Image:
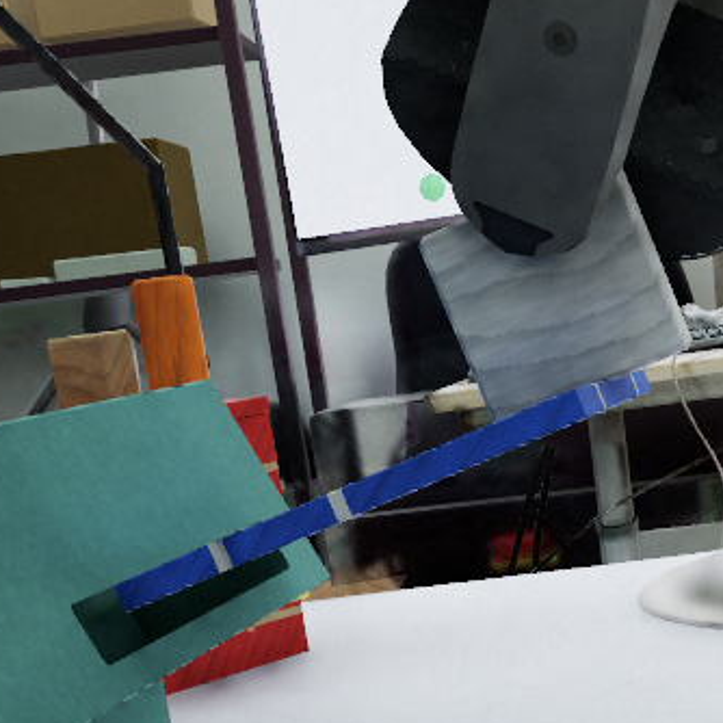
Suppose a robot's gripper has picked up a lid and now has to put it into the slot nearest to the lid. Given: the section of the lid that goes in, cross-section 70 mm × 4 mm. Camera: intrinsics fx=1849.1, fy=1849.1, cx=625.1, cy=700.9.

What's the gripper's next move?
Swing the lid's back end 7 degrees up in the image, pivoting on its leading end. Then push it straight in.
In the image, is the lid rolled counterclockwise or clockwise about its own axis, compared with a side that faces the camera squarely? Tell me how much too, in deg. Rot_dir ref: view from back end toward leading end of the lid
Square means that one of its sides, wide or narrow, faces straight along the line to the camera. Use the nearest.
0 degrees
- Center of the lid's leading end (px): (205, 564)
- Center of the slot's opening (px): (194, 584)
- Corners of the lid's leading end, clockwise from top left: (110, 586), (271, 525), (281, 547), (123, 614)
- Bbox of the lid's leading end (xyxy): [110, 525, 281, 614]
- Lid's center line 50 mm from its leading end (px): (506, 437)
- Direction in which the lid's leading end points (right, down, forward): [-0.91, 0.35, 0.20]
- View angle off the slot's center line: 66 degrees
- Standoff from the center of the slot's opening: 0.0035 m
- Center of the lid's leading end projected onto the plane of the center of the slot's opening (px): (187, 575)
